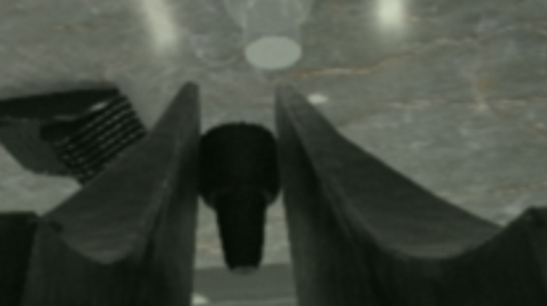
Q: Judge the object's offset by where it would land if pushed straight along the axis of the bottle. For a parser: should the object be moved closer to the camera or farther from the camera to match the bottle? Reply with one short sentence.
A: It should be moved closer to the camera.
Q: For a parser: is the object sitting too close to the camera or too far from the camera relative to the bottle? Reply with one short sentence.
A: It is too far from the camera.
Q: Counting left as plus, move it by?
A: -8.0 mm
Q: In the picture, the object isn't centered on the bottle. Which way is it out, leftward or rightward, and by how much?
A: Leftward, 8.0 mm
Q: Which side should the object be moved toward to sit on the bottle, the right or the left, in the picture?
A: right
